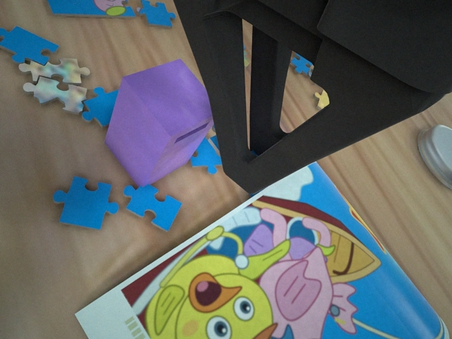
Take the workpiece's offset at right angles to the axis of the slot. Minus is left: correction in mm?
-9.2 mm

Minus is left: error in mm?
9.2 mm

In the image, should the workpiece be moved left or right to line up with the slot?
Left

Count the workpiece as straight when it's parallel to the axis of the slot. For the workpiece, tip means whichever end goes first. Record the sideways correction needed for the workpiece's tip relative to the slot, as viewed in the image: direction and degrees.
Left, 2°

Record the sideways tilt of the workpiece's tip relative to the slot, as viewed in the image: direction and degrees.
Right, 2°

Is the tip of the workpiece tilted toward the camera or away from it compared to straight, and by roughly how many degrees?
Away from the camera, 3°

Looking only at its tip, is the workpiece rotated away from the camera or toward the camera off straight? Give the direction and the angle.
Away from the camera, 3°

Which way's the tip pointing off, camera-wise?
Away from the camera.

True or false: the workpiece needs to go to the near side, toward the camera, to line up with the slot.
True

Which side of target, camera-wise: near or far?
Far.
